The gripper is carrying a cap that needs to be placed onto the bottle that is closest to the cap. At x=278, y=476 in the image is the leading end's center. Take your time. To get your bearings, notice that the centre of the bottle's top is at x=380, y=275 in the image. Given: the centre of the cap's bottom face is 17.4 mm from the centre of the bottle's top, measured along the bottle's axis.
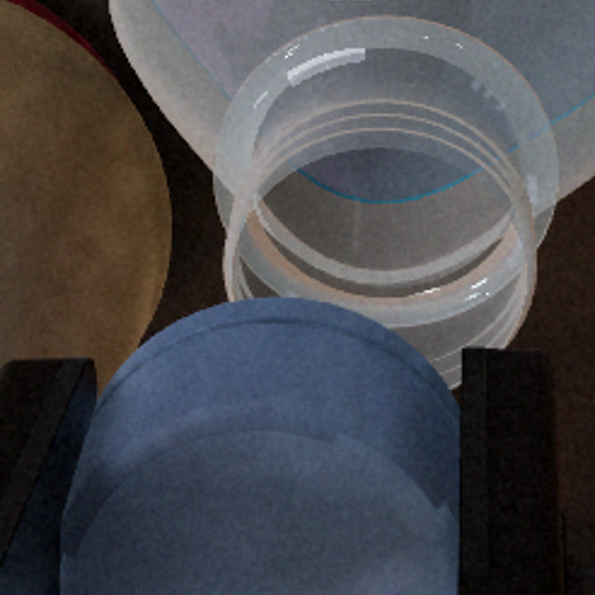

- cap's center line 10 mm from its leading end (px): x=267, y=554
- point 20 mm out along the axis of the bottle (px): x=370, y=424
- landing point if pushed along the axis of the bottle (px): x=295, y=342
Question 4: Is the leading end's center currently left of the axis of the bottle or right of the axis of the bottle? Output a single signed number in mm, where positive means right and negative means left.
-6.7
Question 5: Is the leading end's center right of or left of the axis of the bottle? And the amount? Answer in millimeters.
left, 6.7 mm
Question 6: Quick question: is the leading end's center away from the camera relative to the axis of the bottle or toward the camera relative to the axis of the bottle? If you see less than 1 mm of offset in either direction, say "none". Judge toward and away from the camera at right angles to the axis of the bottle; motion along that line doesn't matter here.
away
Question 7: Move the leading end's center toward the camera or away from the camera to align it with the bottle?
toward
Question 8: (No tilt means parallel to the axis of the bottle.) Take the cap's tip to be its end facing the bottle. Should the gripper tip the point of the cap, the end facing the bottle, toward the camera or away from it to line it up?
Toward the camera
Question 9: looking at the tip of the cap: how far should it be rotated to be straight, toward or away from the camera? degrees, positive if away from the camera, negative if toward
-6°
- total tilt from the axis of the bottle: 6 degrees
